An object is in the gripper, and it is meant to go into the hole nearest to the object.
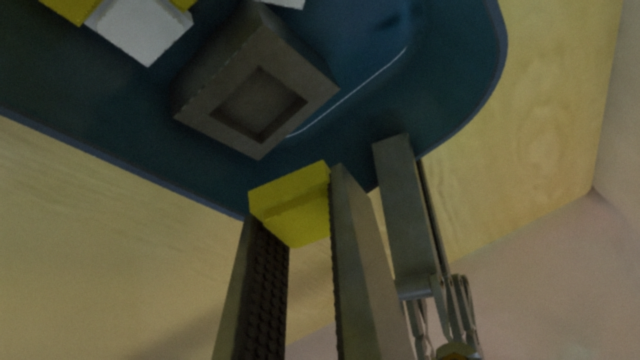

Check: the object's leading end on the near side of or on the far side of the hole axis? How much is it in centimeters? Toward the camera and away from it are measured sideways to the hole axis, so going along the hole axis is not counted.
Near side, 0.81 cm
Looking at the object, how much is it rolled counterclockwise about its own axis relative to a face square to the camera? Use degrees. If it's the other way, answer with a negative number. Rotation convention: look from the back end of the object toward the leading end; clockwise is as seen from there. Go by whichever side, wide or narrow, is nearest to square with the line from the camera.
19
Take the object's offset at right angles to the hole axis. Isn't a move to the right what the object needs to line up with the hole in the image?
No
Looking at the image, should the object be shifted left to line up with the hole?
Yes
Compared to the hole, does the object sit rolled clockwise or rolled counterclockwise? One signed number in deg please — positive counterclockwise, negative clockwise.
-16
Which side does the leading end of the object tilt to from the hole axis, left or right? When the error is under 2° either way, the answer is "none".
Right
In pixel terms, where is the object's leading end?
(302, 195)
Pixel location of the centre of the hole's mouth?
(259, 108)
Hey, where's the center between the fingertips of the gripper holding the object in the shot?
(307, 211)
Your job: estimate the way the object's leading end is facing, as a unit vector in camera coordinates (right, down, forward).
[-0.18, -0.78, 0.60]
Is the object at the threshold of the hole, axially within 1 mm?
No
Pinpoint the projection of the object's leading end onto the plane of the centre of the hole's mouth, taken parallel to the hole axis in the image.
(266, 93)
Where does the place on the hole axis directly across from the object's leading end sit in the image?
(292, 210)
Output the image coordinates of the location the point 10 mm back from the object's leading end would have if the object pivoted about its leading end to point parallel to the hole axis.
(309, 215)
